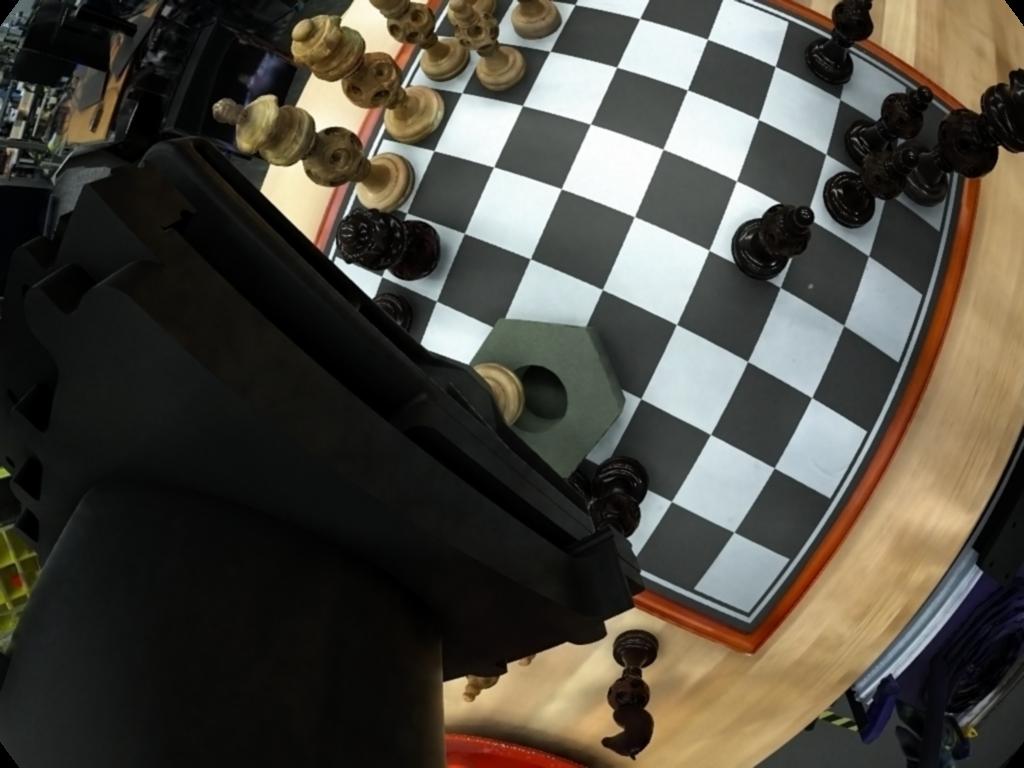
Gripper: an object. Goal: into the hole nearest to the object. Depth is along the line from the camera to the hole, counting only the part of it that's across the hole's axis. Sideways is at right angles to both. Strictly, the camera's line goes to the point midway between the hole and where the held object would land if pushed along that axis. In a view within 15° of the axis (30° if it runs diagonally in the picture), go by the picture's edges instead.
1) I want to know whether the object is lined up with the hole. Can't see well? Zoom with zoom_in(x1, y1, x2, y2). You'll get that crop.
zoom_in(410, 250, 620, 460)
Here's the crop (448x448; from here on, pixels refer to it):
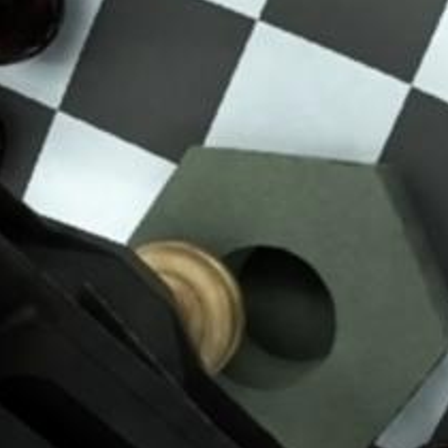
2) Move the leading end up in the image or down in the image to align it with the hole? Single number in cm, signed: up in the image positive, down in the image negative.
-0.92
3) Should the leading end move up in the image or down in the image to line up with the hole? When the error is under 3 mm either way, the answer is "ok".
Down
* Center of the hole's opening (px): x=264, y=318
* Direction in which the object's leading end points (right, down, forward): [0.30, -0.12, 0.95]
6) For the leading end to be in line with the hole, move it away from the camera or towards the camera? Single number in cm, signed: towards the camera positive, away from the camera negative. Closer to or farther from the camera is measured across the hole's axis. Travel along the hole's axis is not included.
1.34
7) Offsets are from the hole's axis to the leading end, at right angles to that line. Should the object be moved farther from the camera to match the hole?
No
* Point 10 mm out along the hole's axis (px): x=250, y=326
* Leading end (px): x=179, y=310
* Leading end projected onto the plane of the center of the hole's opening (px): x=187, y=306
